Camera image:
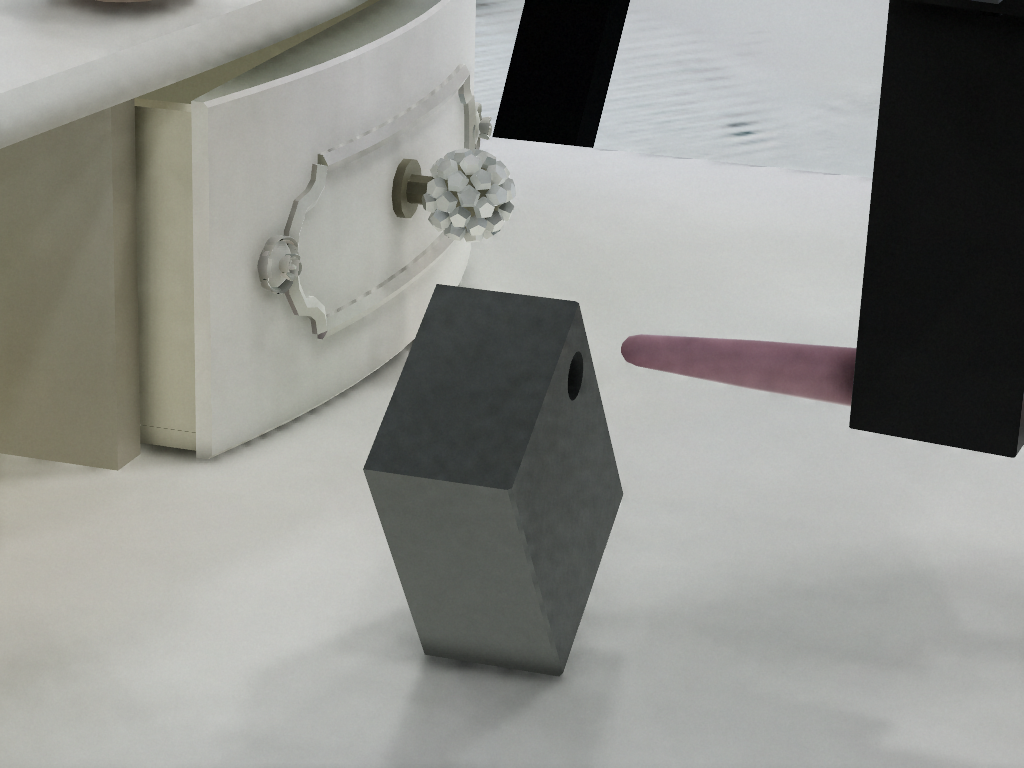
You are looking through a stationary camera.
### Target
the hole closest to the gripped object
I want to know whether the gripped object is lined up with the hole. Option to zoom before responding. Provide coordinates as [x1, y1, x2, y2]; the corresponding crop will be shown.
[490, 190, 750, 450]
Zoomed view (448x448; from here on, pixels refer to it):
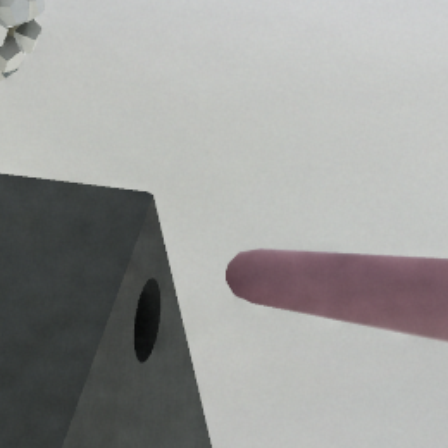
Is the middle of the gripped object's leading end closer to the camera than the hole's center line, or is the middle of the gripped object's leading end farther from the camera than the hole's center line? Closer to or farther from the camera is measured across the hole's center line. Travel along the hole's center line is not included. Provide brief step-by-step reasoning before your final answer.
Leading end at (229, 272), hole at (147, 320)
Gap along the axis ≈ 6.6 mm
Pushed straight in, it lands at (168, 264)
Its miss has a component of 13.4 px farther from the camera
Scale that way ≈ 2.79 px/mm
Offset = 13.4 / 2.79 = 4.8 mm
Answer: Farther
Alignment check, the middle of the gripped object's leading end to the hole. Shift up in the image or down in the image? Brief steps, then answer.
Leading end at (229, 272), hole at (147, 320)
Gap along the axis ≈ 6.6 mm
Pushed straight in, it lands at (168, 264)
Its miss has a component of 58.1 px up in the image
Scale that way ≈ 9.74 px/mm
Offset = 58.1 / 9.74 = 6.0 mm
Answer: Down
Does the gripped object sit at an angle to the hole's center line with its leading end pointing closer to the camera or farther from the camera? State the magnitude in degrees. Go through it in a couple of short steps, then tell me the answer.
If it were straight, the gripped object would be seen about 74° from end-on
It's seen about 73° from end-on
Its tail end leans 74 - 73 = 1° closer to the camera, so its leading end points farther from the camera
Answer: Farther, 1 degree
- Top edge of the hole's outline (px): (152, 277)
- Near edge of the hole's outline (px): (134, 319)
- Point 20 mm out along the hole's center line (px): (335, 345)
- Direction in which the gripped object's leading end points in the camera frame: [-0.94, -0.12, 0.33]
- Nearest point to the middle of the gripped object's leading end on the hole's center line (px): (208, 328)
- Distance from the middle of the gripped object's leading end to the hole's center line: 7.6 mm
